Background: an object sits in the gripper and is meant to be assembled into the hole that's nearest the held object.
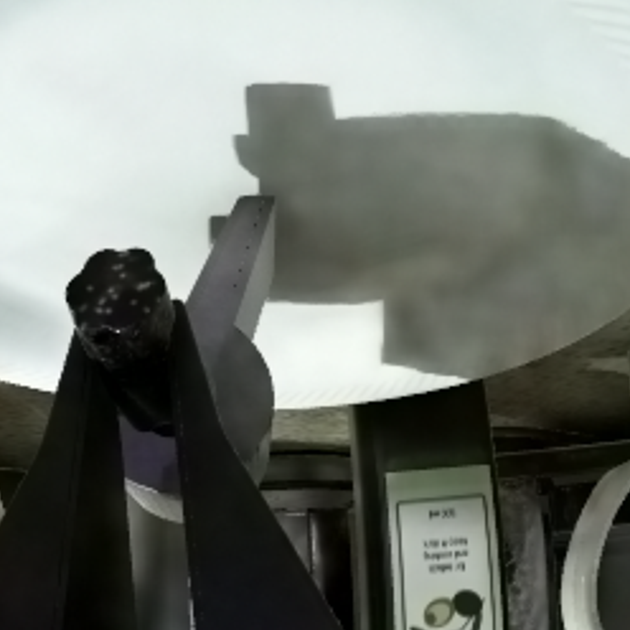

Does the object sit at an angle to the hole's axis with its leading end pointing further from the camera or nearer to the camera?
Nearer

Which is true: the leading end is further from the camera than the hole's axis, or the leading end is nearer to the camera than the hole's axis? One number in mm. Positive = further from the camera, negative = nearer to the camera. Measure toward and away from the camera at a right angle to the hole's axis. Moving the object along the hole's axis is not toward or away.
-1.6

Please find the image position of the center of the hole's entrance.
(177, 397)

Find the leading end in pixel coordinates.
(152, 394)

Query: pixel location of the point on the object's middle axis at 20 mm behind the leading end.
(135, 345)

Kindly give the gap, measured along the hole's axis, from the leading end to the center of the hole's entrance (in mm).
11.1 mm

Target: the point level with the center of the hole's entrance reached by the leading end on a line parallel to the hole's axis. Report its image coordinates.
(159, 411)

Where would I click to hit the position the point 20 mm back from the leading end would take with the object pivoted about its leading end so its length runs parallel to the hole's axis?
(137, 356)

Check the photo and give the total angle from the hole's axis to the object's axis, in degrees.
6 deg
